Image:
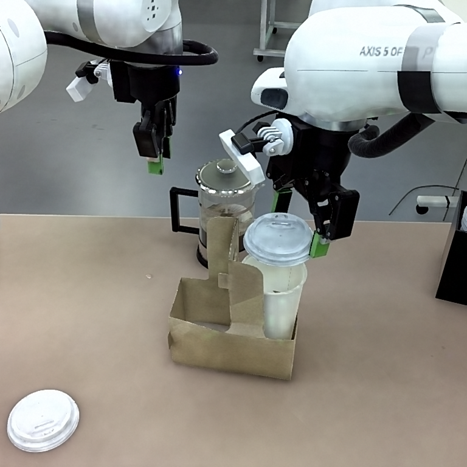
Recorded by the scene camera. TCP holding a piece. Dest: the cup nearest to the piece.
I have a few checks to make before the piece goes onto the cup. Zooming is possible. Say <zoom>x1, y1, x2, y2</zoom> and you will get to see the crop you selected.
<zoom>190, 200, 340, 350</zoom>
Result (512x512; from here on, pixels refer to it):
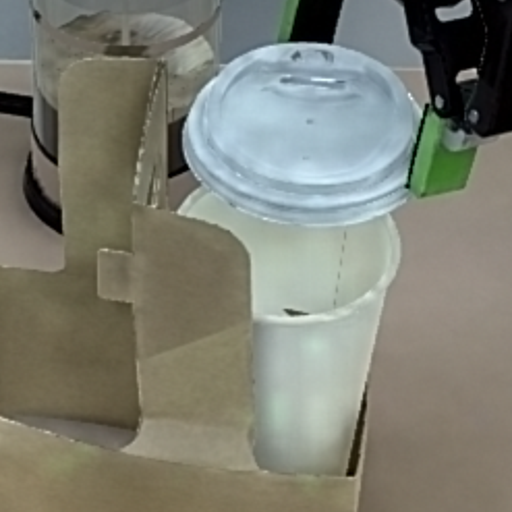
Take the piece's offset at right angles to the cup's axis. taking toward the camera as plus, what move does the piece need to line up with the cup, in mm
+4.4 mm
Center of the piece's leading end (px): (307, 143)
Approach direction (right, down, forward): [-0.01, 0.77, 0.63]
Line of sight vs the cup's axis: 48 deg
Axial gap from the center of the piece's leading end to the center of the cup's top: 44.4 mm
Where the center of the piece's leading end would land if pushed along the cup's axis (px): (300, 231)
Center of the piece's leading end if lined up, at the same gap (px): (289, 149)
